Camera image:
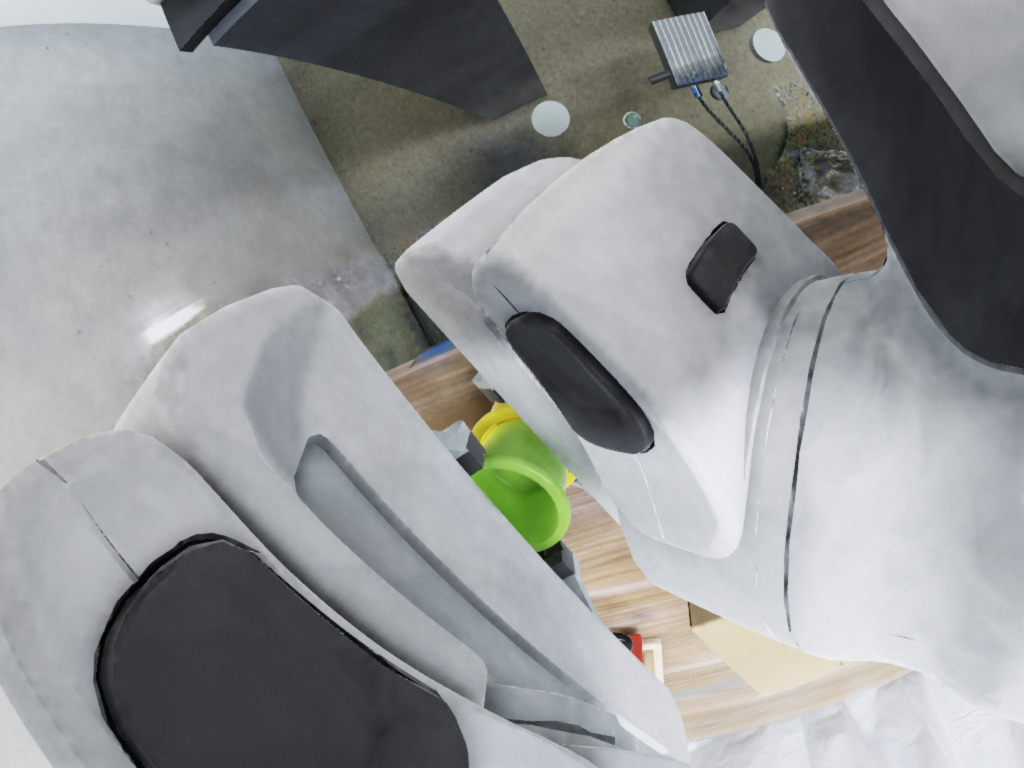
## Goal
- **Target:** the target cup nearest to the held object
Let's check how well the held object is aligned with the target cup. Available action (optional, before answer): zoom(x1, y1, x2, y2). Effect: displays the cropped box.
zoom(400, 330, 610, 540)
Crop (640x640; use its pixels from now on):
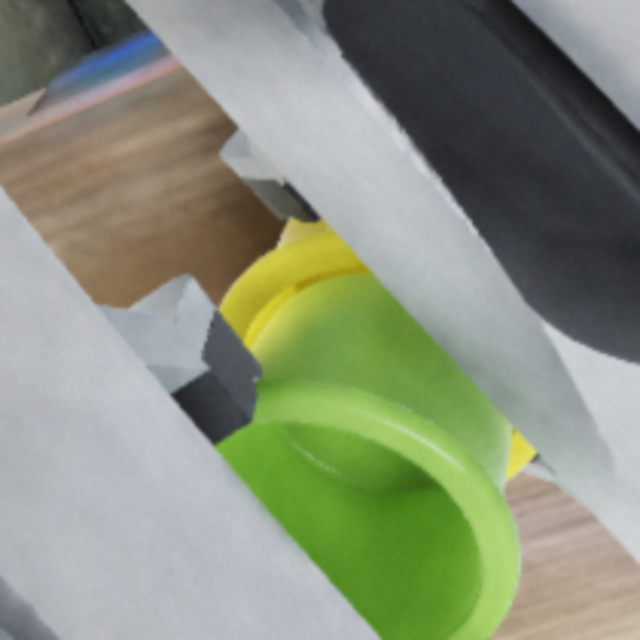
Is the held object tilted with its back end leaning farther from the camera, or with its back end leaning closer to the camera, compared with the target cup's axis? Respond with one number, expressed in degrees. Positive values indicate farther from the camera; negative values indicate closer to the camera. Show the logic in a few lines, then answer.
If it were straight, the held object would be seen about 39° from end-on
It's seen about 38° from end-on
Its back end leans 39 - 38 = 1° closer to the camera, so its leading end points farther from the camera
=> -1
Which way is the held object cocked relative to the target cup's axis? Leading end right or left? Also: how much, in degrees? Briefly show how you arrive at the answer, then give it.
Leading end at (384, 386)
30 mm back along its center line: (333, 516)
If it were straight, that would be at (358, 527)
The difference has a component of 26.0 px left
At about 7.62 px/mm, that's 26.0 / 7.62 = 3.4 mm
Its back end leans asin(3.4 / 30) = 7° that way, so its leading end points right
=> right, 7°
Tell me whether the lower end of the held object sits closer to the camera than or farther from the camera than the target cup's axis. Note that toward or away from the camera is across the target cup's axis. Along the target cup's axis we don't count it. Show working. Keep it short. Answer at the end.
Leading end at (384, 386), target cup at (381, 388)
Gap along the axis ≈ 4.4 mm
Pushed straight in, it lands at (388, 368)
Its miss has a component of 20.3 px closer to the camera
Scale that way ≈ 5.09 px/mm
Offset = 20.3 / 5.09 = 4.0 mm
=> closer
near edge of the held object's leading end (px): (405, 276)
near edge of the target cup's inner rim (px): (403, 269)
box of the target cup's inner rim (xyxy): [238, 267, 526, 493]
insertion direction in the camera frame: [0.14, -0.49, 0.86]
